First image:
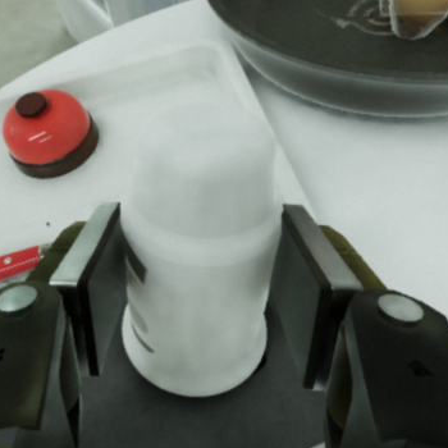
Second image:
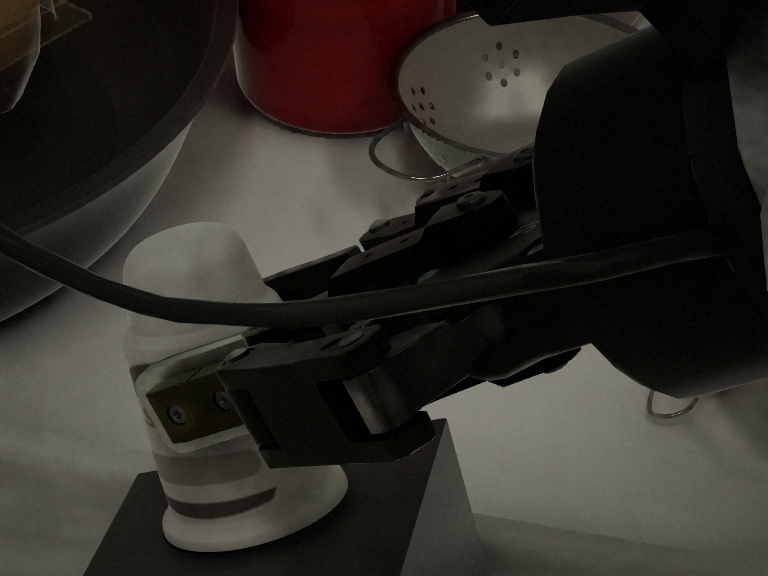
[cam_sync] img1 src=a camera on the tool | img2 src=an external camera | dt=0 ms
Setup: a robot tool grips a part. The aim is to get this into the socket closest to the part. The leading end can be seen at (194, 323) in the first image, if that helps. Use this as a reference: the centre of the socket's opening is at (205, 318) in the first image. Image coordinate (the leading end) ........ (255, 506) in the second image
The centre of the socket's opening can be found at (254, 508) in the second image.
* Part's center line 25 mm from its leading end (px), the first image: (197, 270)
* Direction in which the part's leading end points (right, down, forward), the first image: [-0.01, 0.80, 0.60]
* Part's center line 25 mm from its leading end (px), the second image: (228, 413)
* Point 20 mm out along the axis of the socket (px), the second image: (232, 434)
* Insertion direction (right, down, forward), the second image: [0.25, 0.91, 0.32]
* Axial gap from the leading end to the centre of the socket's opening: 2.6 mm
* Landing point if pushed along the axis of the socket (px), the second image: (258, 516)
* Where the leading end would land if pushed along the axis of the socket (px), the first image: (193, 328)
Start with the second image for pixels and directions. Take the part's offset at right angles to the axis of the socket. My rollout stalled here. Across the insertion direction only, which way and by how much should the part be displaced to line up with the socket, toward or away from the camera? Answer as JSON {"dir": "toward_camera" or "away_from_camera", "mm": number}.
{"dir": "away_from_camera", "mm": 5.7}
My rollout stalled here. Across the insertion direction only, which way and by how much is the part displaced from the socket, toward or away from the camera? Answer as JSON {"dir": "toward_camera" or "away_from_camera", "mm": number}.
{"dir": "toward_camera", "mm": 5.7}
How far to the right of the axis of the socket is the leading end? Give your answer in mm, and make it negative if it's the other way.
0.5
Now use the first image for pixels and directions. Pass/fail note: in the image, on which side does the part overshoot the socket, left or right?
Left
